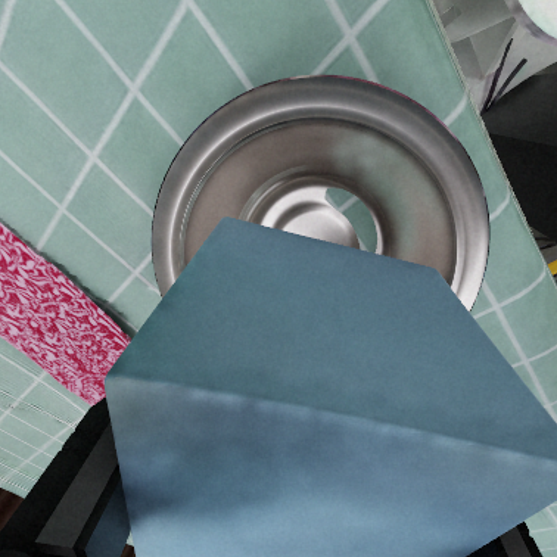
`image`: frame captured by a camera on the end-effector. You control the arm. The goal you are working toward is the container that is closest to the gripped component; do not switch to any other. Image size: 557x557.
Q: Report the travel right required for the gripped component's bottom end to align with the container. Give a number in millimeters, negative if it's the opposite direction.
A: +0.4

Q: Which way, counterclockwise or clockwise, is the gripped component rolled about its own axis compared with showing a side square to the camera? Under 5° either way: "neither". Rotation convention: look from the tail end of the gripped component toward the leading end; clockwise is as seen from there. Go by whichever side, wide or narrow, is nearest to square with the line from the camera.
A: clockwise

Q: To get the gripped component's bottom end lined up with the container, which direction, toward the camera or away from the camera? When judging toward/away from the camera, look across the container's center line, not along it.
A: toward

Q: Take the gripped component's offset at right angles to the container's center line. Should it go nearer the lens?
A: Yes

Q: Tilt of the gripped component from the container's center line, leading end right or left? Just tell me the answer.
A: left

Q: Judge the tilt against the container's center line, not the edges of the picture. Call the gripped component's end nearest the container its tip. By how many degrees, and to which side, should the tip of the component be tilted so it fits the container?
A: 3° to the right
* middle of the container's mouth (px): (309, 289)
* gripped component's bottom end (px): (303, 335)
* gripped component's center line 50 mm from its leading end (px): (302, 454)
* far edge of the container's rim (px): (298, 397)
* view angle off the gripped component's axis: 35°
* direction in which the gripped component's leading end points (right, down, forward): [0.06, -0.62, 0.78]
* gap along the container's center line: 25.8 mm
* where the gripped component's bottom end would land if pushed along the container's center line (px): (307, 300)
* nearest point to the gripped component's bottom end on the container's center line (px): (306, 322)
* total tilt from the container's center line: 3°
